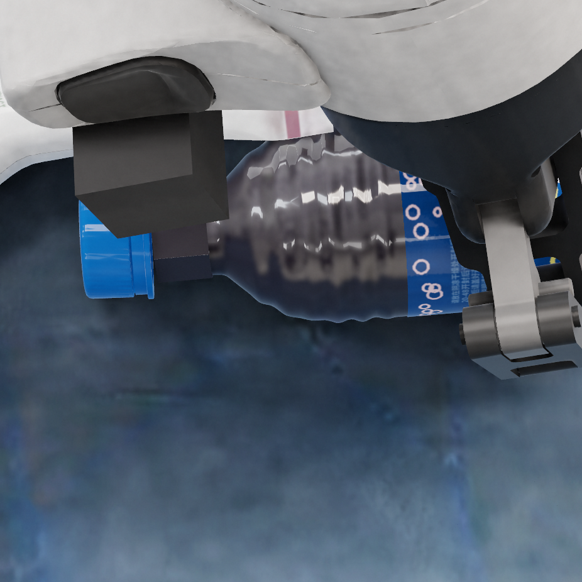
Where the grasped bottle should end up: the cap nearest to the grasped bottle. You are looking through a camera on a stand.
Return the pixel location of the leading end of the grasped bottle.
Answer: (155, 236)
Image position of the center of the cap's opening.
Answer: (150, 239)
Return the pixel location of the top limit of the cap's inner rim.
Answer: (147, 193)
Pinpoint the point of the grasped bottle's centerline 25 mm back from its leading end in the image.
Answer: (246, 228)
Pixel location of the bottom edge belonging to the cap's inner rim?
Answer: (153, 285)
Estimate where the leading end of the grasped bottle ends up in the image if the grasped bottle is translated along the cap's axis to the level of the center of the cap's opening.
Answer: (150, 236)
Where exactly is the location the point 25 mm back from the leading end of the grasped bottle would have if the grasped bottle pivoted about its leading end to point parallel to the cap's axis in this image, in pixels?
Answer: (246, 231)
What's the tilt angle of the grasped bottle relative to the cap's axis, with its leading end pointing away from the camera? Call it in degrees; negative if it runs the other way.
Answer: 3
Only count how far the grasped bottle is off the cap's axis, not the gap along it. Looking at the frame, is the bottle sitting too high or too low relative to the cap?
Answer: Too high
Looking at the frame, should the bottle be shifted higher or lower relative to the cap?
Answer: Lower
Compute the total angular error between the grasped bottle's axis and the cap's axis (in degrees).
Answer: 4 deg
